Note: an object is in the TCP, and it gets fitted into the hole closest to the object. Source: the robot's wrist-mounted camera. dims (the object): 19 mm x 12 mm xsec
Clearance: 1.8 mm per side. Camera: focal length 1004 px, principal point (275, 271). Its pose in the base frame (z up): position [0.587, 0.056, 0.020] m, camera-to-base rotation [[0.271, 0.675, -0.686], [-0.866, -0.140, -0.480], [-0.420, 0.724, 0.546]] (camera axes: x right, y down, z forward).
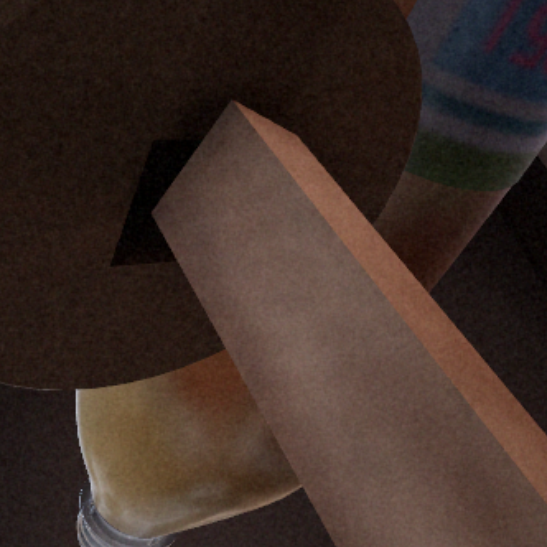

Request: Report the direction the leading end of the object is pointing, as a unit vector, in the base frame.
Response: [-0.99, 0.07, 0.13]

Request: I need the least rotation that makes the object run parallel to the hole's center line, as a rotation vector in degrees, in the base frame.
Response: [-2, -7, -8]

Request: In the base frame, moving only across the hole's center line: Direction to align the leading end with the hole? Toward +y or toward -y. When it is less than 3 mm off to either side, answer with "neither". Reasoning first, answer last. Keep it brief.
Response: Move to the right ≈ -7.3 mm, along [-0.15, -0.66, -0.74]
Move away from the viewer ≈ 3.8 mm, along [-0.16, -0.72, 0.68]
y: -7.3 × -0.66 + 3.8 × -0.72 = 2.1 mm
Answer: neither

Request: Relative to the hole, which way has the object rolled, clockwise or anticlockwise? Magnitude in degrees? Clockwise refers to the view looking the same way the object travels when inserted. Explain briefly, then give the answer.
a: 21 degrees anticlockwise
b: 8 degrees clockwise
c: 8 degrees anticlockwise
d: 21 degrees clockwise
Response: Across its leading end, its midline runs from (185, 227) to (265, 117)
Matched to the hole, that would run from (206, 232) to (243, 111)
So it's rolled about 21° clockwise
Answer: d

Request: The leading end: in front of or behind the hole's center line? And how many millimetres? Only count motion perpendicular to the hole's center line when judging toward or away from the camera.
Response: in front, 3.8 mm

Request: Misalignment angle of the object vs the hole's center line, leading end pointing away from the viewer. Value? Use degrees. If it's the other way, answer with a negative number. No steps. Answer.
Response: 11

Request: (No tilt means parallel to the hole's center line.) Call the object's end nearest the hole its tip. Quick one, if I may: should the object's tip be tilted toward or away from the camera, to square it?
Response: Toward

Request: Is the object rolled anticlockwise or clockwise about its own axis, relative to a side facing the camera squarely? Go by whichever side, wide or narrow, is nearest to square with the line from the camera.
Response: anticlockwise
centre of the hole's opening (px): (180, 204)
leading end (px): (224, 174)
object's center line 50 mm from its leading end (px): (400, 430)
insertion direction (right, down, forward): [-0.45, -0.69, 0.56]
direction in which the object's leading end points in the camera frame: [-0.39, -0.58, 0.71]
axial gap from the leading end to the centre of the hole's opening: 3.0 mm
